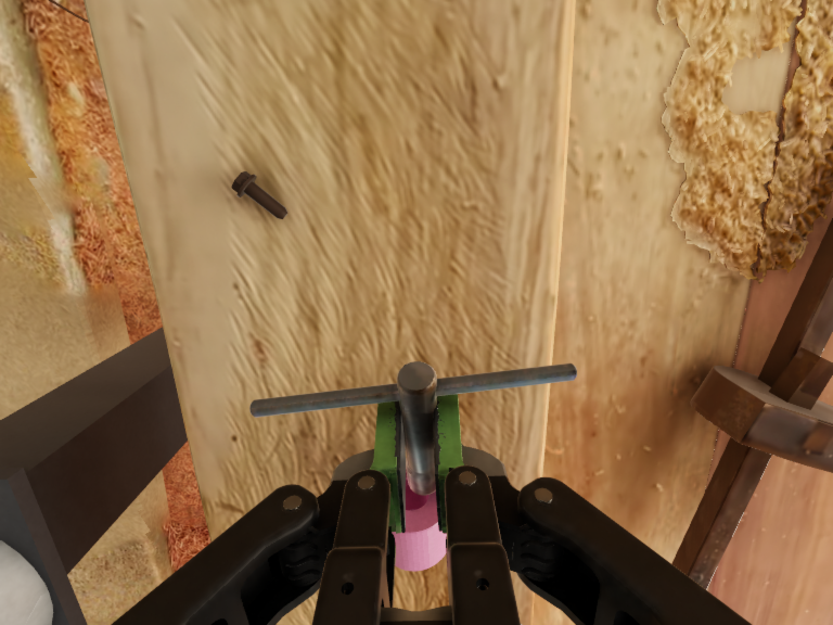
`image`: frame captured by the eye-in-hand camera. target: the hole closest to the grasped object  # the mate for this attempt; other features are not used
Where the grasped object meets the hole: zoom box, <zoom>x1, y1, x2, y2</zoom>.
<zoom>330, 390, 510, 570</zoom>
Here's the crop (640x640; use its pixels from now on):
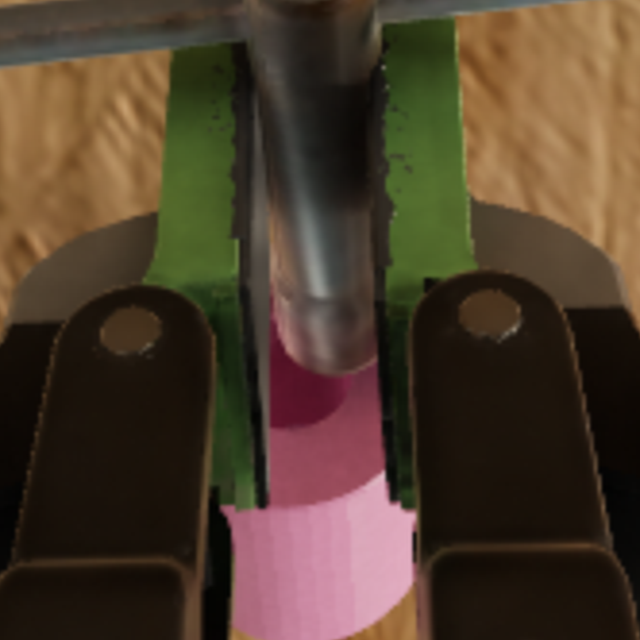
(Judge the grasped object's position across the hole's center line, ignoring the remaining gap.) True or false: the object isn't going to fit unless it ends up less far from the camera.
True
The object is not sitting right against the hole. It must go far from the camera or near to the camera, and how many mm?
Near to the camera, by 4 mm.
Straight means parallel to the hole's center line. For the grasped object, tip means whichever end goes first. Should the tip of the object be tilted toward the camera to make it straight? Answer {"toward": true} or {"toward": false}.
{"toward": true}
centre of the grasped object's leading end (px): [335, 320]
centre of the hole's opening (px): [290, 371]
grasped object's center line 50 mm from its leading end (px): [319, 109]
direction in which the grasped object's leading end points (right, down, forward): [0.05, 0.71, 0.71]
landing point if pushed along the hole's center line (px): [336, 335]
